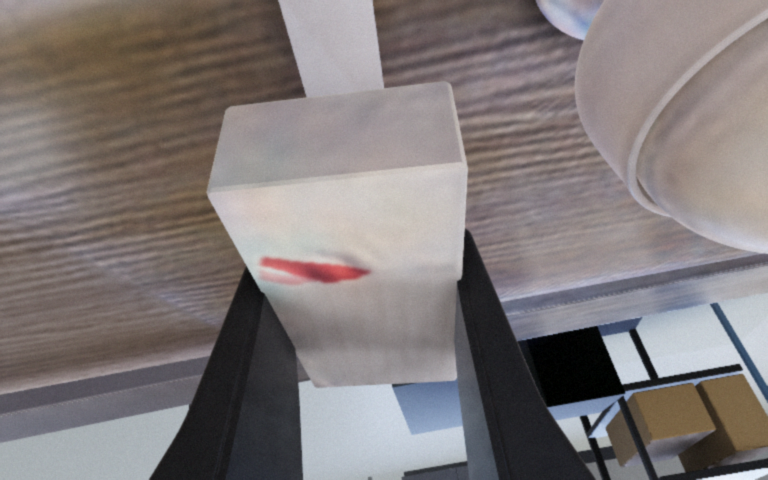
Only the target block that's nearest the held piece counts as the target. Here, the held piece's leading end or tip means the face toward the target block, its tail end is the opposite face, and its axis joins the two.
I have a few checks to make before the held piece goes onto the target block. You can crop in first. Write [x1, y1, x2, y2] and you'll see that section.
[190, 0, 640, 450]
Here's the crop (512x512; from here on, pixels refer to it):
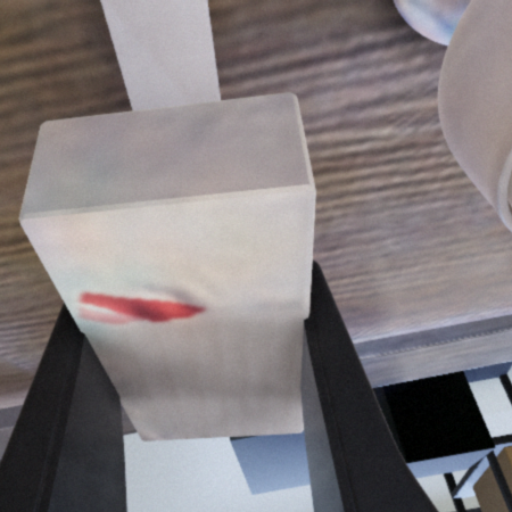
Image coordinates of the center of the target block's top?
(183, 137)
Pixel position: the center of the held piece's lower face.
(198, 269)
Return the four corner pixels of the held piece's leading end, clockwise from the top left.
(31, 114), (297, 89), (294, 358), (144, 367)
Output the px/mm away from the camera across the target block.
4.4
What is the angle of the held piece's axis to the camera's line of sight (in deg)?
53.1°
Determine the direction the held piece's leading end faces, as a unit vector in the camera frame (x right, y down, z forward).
[-0.02, -0.80, 0.60]
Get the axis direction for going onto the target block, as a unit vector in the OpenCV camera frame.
[-0.13, -0.80, 0.59]
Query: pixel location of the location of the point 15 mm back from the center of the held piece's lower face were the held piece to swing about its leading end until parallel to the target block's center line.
(210, 357)
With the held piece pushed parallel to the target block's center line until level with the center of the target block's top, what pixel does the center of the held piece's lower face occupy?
(181, 145)
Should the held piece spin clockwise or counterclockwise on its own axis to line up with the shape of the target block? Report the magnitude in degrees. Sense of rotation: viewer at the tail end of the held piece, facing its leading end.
Counterclockwise, 0.8°
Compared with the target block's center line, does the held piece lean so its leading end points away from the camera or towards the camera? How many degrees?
Away, 0.6°
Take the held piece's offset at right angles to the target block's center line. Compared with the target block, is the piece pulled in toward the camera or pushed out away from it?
Pushed out
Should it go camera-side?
Yes.
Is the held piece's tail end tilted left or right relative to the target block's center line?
Left
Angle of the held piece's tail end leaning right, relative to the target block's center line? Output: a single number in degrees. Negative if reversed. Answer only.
-6.4
